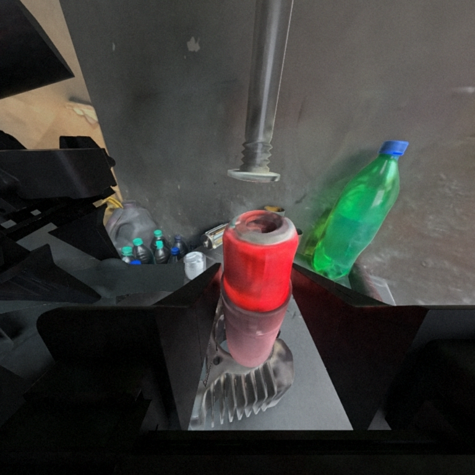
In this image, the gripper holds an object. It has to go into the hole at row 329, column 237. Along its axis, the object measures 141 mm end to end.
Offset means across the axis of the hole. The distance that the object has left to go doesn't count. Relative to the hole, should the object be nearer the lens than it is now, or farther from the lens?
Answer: Farther
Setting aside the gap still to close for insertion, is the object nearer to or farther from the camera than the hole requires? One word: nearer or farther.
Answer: nearer
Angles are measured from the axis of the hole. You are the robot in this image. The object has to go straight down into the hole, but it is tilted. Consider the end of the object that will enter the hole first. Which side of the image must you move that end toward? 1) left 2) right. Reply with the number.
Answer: 1
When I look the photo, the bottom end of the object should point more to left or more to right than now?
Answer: left
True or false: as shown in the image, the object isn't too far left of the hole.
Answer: True
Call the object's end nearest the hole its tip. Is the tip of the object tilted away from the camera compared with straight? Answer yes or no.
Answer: yes
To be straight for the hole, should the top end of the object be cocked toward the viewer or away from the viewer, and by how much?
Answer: Away from the viewer, 6°
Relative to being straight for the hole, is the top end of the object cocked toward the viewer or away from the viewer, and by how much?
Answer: Toward the viewer, 6°
